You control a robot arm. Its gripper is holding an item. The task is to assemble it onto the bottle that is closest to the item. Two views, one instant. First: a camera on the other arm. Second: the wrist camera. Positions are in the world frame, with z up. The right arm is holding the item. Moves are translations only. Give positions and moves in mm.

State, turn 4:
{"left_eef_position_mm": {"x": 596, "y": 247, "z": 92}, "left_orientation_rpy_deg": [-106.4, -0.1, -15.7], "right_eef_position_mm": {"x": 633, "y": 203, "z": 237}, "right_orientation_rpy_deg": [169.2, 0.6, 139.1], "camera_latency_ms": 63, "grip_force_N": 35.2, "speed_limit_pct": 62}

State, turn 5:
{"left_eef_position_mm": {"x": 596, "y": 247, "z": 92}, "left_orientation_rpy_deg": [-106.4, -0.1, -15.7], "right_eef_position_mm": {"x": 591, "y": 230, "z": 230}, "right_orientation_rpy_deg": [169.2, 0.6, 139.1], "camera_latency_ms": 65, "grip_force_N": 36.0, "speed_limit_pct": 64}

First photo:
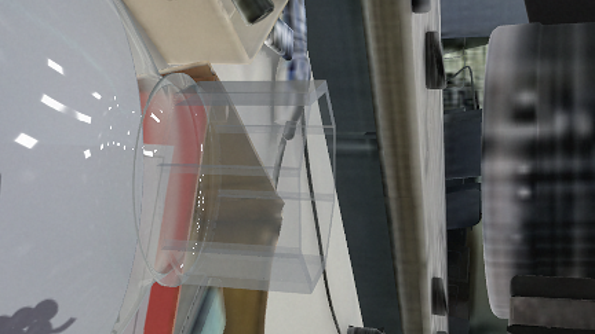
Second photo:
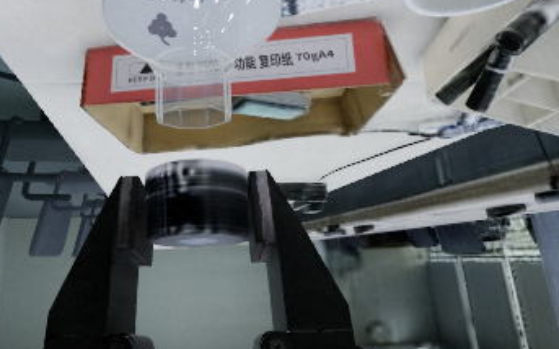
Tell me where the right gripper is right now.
{"x": 591, "y": 230, "z": 230}

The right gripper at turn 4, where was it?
{"x": 633, "y": 203, "z": 237}
